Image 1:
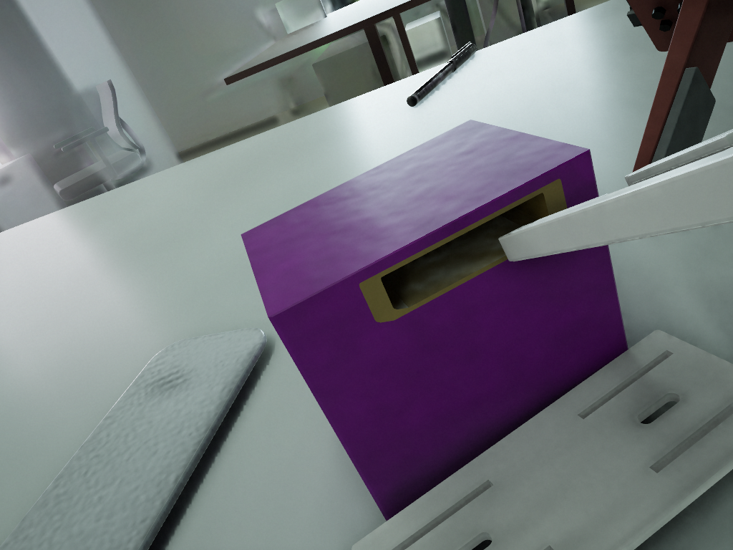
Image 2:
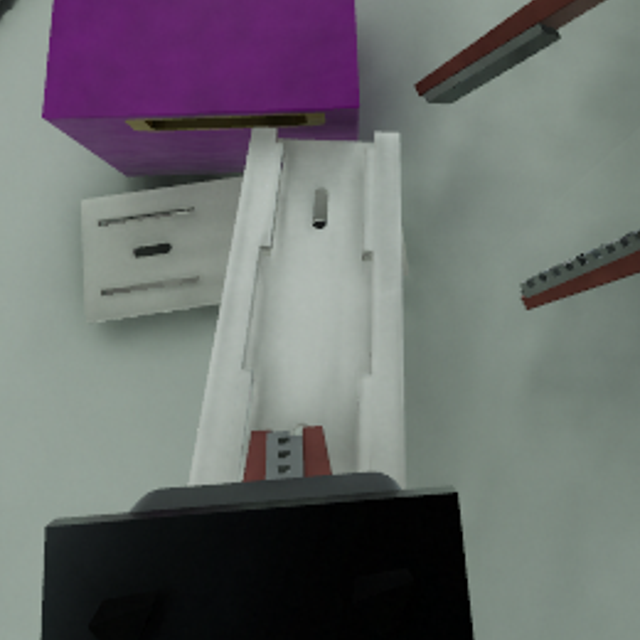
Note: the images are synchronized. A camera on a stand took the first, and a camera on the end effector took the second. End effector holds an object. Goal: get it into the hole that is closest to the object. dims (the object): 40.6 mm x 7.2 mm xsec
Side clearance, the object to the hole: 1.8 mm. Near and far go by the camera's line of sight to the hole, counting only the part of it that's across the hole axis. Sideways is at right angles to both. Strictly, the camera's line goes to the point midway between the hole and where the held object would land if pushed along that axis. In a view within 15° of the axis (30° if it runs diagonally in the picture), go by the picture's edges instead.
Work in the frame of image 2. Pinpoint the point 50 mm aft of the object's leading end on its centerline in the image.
(312, 299)
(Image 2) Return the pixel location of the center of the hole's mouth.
(227, 122)
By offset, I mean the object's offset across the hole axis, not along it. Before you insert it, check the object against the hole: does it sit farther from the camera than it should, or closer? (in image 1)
Farther
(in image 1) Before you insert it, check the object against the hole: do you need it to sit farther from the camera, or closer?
Closer
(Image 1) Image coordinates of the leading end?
(579, 213)
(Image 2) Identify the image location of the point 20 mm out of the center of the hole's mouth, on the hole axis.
(226, 194)
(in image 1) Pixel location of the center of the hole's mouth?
(469, 253)
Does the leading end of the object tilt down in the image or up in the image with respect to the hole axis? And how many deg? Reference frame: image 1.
down, 14°
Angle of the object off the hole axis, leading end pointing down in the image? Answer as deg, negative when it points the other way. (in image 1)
14
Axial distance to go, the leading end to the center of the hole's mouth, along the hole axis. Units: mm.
5 mm
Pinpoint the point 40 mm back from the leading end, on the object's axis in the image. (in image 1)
(681, 179)
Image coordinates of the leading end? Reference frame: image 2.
(325, 137)
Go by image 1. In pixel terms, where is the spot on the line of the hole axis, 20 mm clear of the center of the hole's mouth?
(515, 285)
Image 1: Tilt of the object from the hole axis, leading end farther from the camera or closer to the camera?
farther
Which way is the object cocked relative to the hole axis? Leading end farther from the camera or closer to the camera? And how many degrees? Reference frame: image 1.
farther, 25°
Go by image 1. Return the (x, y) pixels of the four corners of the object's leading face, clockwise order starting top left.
(497, 238), (648, 164), (660, 188), (509, 263)
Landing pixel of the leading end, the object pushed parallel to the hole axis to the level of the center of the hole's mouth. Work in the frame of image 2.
(325, 120)
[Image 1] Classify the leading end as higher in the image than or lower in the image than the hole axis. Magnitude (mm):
higher, 20 mm
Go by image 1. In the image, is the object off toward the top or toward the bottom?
Top
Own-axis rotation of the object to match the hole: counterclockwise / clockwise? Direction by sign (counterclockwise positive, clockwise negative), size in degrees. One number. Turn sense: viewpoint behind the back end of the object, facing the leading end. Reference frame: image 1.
1
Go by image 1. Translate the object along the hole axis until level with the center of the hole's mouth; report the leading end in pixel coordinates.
(567, 208)
